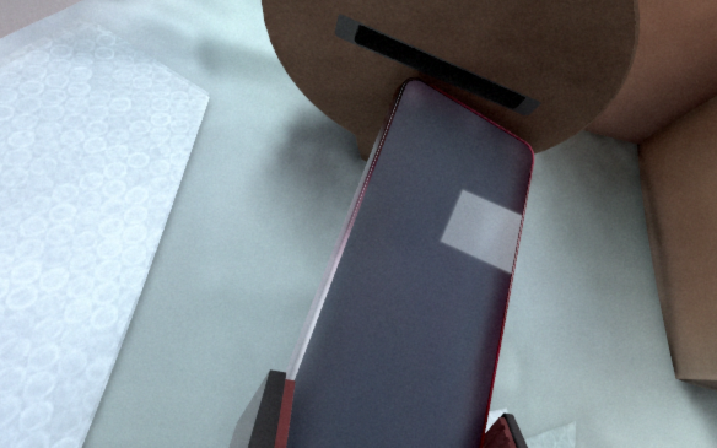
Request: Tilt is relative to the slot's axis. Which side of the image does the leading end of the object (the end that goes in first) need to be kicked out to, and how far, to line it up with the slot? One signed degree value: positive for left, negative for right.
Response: 7.4°

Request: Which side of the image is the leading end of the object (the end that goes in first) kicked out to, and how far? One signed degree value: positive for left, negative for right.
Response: -7.4°

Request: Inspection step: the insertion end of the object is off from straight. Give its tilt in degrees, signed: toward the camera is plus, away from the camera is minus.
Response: 10.1°

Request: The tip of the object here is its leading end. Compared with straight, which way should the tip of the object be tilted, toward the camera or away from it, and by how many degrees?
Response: Away from the camera, 10.1°

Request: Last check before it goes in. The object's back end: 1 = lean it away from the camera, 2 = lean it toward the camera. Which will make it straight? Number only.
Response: 2

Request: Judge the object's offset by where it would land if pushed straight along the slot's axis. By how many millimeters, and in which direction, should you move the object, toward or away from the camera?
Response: 21.8 mm toward the camera

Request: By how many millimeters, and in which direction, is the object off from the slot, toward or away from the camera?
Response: 21.8 mm away from the camera

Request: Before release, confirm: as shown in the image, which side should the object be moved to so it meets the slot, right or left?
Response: Left

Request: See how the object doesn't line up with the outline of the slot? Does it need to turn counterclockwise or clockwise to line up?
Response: counterclockwise

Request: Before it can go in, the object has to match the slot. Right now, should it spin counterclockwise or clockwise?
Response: counterclockwise

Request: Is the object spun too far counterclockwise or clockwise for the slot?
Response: Clockwise
